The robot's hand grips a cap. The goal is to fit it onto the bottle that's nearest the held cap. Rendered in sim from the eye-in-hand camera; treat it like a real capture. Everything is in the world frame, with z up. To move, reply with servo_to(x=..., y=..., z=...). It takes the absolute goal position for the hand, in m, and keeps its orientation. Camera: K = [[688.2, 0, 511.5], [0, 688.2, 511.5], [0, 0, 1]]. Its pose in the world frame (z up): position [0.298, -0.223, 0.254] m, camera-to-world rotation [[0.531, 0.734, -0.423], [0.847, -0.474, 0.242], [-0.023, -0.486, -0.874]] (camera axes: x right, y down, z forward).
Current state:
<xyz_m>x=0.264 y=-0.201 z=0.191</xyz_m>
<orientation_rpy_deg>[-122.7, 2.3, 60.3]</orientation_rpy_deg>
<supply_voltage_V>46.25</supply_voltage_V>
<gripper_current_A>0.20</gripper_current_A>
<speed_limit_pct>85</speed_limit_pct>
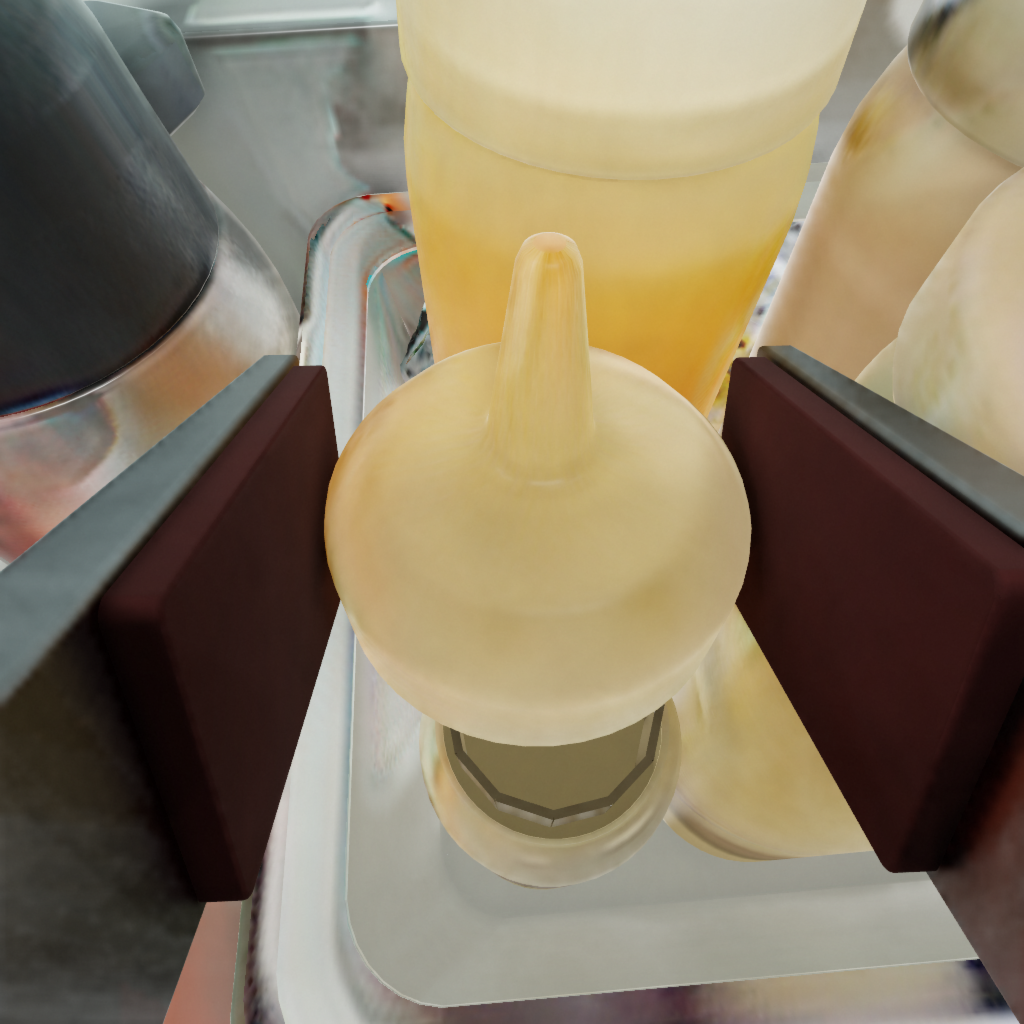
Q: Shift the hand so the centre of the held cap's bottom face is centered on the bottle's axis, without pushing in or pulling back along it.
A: servo_to(x=0.270, y=-0.201, z=0.191)
